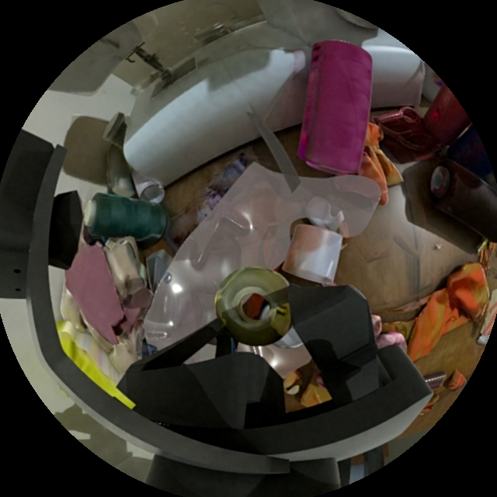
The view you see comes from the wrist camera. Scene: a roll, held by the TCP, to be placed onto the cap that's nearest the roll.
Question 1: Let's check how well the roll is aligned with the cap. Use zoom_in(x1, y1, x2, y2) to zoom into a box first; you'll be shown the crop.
zoom_in(170, 230, 340, 400)
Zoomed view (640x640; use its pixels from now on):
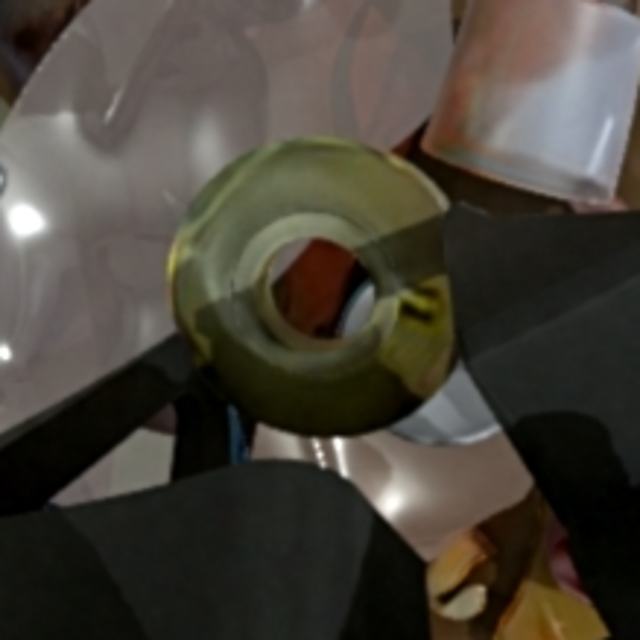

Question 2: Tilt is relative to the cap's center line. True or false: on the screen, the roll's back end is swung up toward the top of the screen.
True

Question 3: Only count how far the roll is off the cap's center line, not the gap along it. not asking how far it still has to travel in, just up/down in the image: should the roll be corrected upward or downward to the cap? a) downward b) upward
a

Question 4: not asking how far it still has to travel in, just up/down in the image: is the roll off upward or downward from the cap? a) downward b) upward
b

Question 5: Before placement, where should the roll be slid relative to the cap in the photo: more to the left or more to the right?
It should be slid more to the right.

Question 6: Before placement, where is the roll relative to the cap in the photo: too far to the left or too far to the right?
It's too far to the left.

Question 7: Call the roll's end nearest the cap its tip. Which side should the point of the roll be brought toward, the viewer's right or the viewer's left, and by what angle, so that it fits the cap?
The viewer's right, 7°

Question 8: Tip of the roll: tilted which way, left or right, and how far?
7° to the left
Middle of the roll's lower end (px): x=324, y=285
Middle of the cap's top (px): x=435, y=358
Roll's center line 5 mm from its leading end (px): x=318, y=291
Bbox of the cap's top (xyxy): [334, 259, 541, 446]
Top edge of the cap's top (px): x=440, y=256
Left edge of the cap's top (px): x=334, y=346
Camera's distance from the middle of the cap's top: 14.2 cm
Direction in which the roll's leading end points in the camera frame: [0.27, 0.10, 0.96]
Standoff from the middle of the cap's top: 11 mm
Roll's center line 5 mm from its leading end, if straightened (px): x=315, y=292
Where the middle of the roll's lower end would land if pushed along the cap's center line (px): x=342, y=271
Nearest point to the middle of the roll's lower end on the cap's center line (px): x=424, y=379
